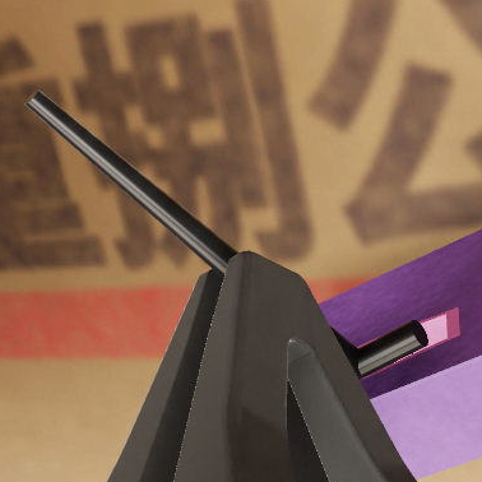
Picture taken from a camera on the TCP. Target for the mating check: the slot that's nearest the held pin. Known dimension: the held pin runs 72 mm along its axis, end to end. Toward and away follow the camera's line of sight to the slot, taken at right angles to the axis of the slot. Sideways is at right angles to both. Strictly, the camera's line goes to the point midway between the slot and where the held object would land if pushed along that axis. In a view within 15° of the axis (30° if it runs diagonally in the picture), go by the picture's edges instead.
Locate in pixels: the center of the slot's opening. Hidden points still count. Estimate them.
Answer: (374, 356)
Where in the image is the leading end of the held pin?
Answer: (361, 374)
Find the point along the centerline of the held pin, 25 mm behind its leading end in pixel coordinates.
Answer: (263, 292)
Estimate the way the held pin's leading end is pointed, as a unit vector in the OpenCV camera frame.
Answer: [0.66, 0.62, 0.42]
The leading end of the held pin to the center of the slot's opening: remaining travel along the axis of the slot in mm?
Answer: 3 mm
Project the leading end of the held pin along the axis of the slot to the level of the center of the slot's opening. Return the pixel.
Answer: (371, 385)
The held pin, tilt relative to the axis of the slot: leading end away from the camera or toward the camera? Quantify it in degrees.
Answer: 1.1° away
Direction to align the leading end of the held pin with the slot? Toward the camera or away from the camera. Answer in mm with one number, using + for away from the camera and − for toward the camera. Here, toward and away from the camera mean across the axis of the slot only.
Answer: 6
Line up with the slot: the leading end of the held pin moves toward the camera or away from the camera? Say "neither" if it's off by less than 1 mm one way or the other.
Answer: away
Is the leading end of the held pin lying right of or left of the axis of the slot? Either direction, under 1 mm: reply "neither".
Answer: left
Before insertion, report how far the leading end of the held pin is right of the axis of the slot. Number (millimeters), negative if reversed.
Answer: -4
